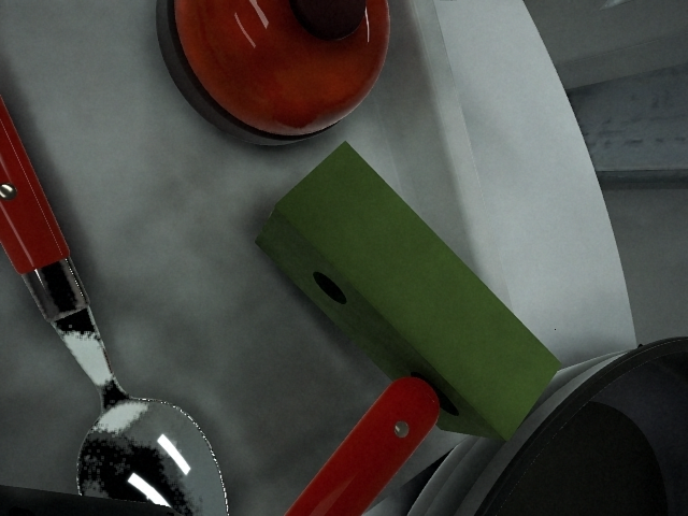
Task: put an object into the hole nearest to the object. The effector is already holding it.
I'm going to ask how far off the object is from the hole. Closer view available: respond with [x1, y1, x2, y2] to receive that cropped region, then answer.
[280, 306, 490, 516]
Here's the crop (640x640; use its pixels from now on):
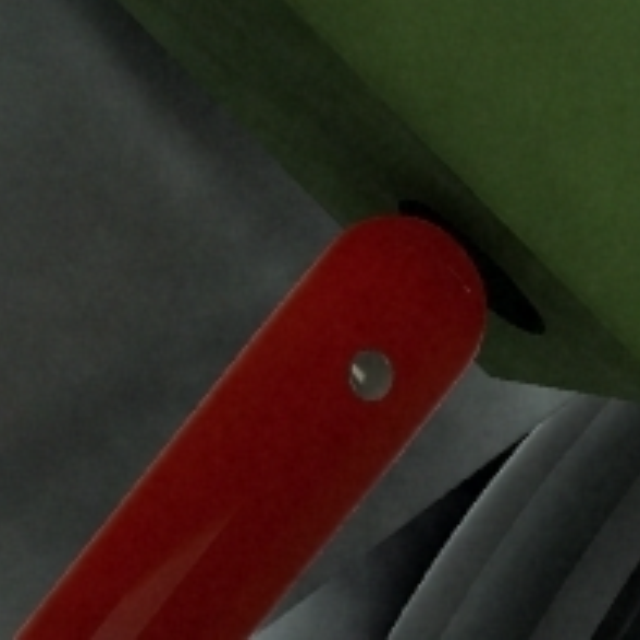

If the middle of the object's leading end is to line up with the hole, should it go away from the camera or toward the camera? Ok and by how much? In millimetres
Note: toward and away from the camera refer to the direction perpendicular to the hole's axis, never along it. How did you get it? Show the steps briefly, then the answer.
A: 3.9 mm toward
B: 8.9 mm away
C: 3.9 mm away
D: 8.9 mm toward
Leading end at [451, 241], hole at [470, 267]
Gap along the axis ≈ 0.4 mm
Pushed straight in, it lands at [453, 238]
Its miss has a component of 11.4 px toward the camera
Scale that way ≈ 2.89 px/mm
Offset = 11.4 / 2.89 = 3.9 mm
Final answer: C

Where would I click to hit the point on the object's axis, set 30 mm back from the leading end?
[255, 482]

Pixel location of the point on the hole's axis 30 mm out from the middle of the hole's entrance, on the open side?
[281, 508]

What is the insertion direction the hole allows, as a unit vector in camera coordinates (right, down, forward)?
[0.65, -0.67, 0.35]

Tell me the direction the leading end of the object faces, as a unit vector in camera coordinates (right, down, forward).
[0.66, -0.66, 0.36]

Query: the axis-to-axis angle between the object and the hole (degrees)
1°
